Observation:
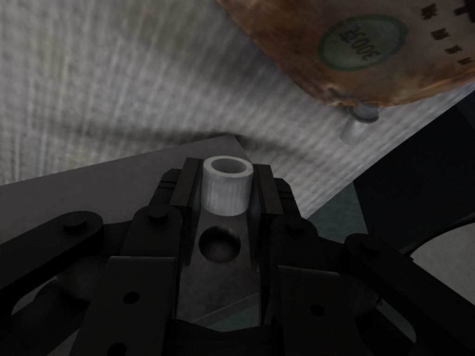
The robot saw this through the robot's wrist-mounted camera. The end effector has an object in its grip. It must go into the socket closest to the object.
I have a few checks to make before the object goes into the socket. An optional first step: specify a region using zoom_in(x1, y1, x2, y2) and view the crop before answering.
zoom_in(150, 140, 300, 290)
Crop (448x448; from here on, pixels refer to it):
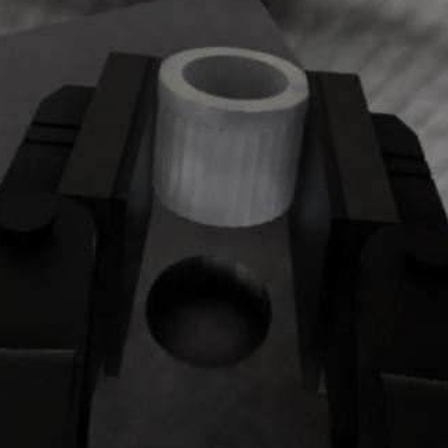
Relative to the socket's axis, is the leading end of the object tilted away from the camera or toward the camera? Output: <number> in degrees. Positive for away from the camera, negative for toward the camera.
-22
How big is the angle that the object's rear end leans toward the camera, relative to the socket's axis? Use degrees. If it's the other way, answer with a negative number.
-22
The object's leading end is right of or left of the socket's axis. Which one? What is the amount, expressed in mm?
0.1 mm right
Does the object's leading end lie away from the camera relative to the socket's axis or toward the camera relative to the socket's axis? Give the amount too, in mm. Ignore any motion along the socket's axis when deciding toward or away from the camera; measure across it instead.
0.0 mm
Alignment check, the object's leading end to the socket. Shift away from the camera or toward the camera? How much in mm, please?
0.0 mm
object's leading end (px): [222, 190]
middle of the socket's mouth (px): [209, 308]
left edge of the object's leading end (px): [152, 182]
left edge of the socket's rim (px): [145, 302]
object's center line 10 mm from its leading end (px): [230, 123]
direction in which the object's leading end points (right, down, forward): [-0.11, 0.89, 0.44]
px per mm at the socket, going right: 6.3
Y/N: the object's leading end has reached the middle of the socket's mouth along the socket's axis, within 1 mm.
no
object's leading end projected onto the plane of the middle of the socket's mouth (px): [209, 309]
